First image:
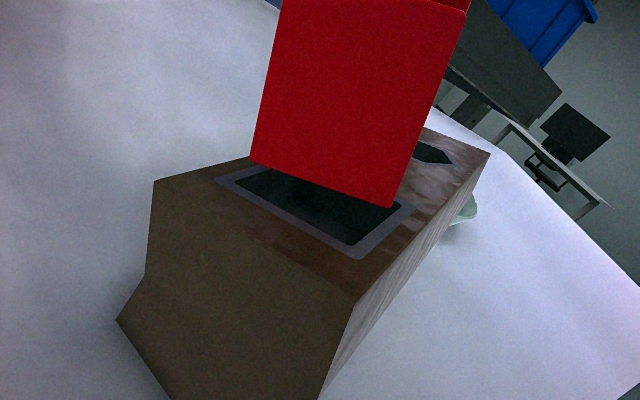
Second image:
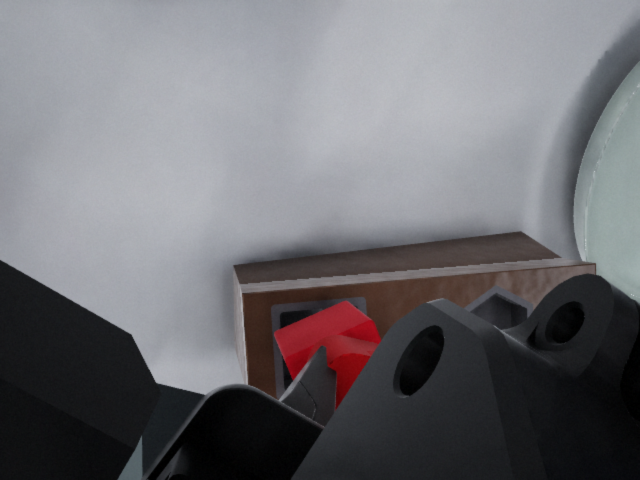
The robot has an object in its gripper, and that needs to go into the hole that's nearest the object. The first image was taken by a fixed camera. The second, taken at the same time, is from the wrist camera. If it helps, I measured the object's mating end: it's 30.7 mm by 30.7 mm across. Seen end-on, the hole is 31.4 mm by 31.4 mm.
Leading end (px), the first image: (331, 162)
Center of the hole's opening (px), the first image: (324, 194)
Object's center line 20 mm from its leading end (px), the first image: (357, 78)
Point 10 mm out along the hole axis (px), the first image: (335, 156)
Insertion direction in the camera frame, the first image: [-0.26, 0.87, 0.42]
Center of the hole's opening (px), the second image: (321, 348)
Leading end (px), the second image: (325, 352)
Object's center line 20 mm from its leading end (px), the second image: (336, 367)
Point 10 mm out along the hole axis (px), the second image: (326, 354)
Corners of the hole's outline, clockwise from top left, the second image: (279, 312), (358, 305), (362, 382), (284, 391)
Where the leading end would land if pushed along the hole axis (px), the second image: (321, 346)
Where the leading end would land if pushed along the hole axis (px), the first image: (321, 193)

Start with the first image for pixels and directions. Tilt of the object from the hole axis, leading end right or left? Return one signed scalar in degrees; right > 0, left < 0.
0

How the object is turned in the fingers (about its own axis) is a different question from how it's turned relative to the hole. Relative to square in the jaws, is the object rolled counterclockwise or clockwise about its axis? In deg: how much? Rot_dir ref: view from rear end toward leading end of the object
35° clockwise

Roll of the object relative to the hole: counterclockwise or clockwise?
Counterclockwise

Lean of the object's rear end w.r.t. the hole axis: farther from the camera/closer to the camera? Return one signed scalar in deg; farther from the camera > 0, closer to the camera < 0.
0

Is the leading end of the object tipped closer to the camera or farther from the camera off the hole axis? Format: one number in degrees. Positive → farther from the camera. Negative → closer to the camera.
0

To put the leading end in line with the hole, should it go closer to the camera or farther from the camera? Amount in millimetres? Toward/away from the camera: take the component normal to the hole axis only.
0 mm

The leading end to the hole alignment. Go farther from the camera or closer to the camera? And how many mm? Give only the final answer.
0 mm
